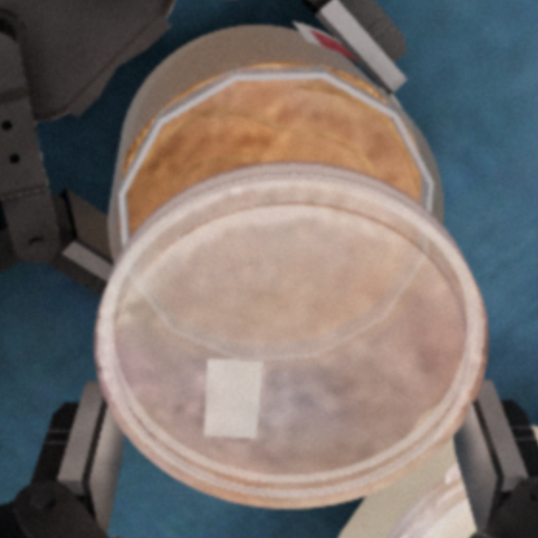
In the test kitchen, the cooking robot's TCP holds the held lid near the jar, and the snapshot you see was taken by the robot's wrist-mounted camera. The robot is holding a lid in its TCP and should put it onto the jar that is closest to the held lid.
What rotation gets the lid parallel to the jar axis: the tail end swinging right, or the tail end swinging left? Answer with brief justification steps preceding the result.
Leading end at (291, 339)
10 mm back along its center line: (292, 363)
If it were straight, that would be at (297, 363)
The difference has a component of 4.8 px left
At about 4.61 px/mm, that's 4.8 / 4.61 = 1.0 mm
Its tail end leans asin(1.0 / 10) = 6° that way, so its leading end points right
Answer: Right
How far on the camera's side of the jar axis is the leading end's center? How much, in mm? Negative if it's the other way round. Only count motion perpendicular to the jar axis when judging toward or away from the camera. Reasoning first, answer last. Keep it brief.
Leading end at (291, 339), jar at (279, 227)
Gap along the axis ≈ 23.6 mm
Pushed straight on, it lands at (278, 289)
Its miss has a component of 60.2 px away from the camera
Scale that way ≈ 3.57 px/mm
Offset = 60.2 / 3.57 = 16.9 mm
Answer: -16.9
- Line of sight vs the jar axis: 25°
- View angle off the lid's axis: 33°
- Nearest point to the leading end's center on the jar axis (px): (291, 272)
